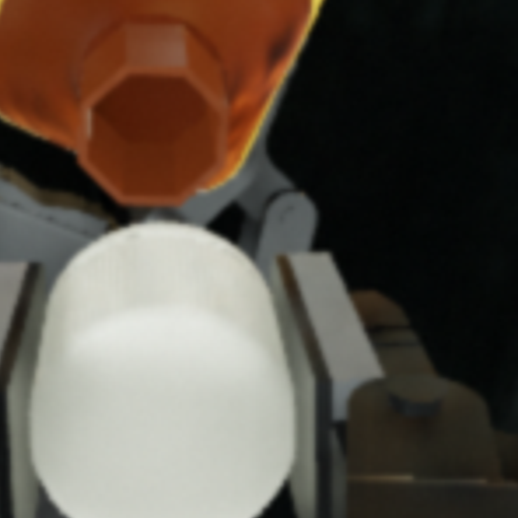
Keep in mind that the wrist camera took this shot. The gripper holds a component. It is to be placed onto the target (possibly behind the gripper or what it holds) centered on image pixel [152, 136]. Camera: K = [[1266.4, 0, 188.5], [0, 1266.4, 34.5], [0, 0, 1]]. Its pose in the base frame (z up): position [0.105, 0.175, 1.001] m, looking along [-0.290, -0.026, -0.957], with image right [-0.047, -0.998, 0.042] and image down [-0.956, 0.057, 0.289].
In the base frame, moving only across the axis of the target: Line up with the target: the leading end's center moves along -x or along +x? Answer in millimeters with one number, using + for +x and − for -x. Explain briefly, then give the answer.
Move right ≈ 0.0 mm, along [-0.02, -1.00, 0.00]
Move to the far side ≈ -13.8 mm, along [-1.00, 0.02, 0.00]
x: 0.0 × -0.02 + -13.8 × -1.0 = 13.8 mm
=> 13.8
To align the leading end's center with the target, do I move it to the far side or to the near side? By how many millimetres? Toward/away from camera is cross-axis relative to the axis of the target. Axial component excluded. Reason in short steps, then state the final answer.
Leading end at (160, 332), target at (152, 136)
Gap along the axis ≈ 31.6 mm
Pushed straight on, it lands at (156, 223)
Its miss has a component of 86.5 px to the far side
Scale that way ≈ 6.27 px/mm
Offset = 86.5 / 6.27 = 13.8 mm
=> 13.8 mm to the near side
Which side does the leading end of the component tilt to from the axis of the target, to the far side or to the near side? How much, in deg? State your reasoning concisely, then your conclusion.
If it were straight, the component would be seen about 30° from end-on
It's seen about 25° from end-on
Its rear end leans 30 - 25 = 5° to the near side, so its leading end points to the far side
=> 5 deg to the far side
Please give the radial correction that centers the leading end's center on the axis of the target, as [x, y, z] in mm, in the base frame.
[13.8, -0.3, 0.0]
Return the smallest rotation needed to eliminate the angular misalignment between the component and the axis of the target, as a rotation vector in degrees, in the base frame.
[0, -5, 0]
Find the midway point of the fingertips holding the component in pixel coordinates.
(160, 356)
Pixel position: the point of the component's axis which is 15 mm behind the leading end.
(162, 389)
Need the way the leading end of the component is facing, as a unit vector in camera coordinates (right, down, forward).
[-0.04, -0.20, 0.98]
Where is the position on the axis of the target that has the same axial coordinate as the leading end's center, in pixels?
(156, 231)
